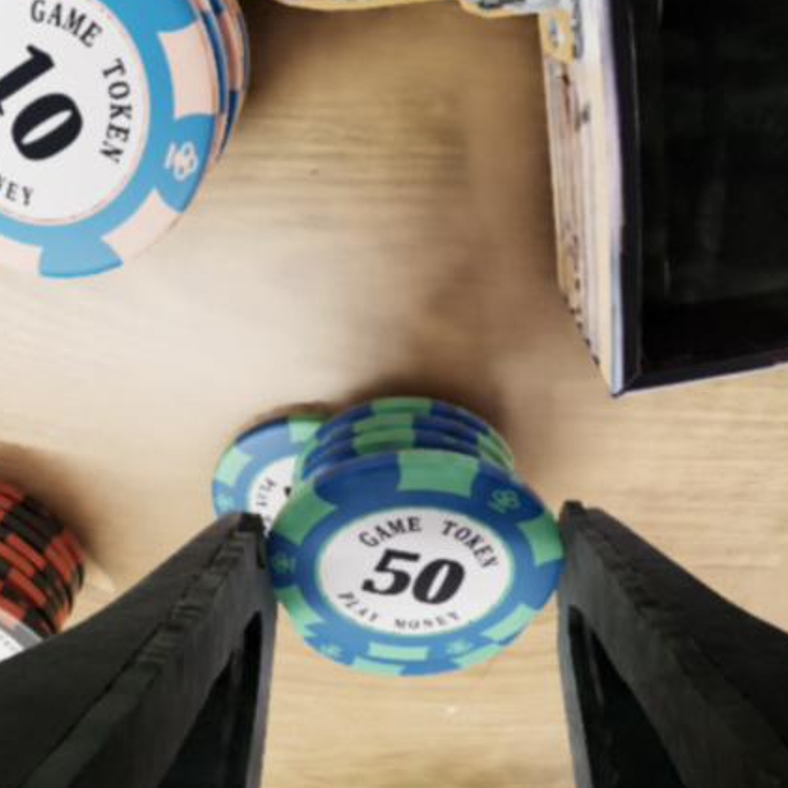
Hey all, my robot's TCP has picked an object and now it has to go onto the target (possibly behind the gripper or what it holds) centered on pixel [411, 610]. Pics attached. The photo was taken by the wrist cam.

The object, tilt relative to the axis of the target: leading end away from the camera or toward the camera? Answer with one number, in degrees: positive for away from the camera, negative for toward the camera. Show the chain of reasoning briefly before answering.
If it were straight, the object would be seen about 47° from end-on
It's seen about 47° from end-on
Its back end leans 47 - 47 = 0°
Final answer: 0

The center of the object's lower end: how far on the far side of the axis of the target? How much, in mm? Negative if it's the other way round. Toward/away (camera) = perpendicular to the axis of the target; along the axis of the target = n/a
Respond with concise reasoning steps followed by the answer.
Leading end at (414,560), target at (411,610)
Gap along the axis ≈ 4.3 mm
Pushed straight on, it lands at (413,538)
Its miss has a component of 71.8 px toward the camera
Scale that way ≈ 4.34 px/mm
Offset = 71.8 / 4.34 = 16.5 mm
Final answer: -16.5

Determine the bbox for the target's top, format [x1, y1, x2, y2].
[283, 521, 538, 678]

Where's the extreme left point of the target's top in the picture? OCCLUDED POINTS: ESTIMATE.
(283,610)

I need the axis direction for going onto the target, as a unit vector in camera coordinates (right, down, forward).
[-0.04, -0.41, 0.91]

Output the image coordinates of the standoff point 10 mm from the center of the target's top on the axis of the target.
(413,662)

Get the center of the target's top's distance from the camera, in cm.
11.4 cm
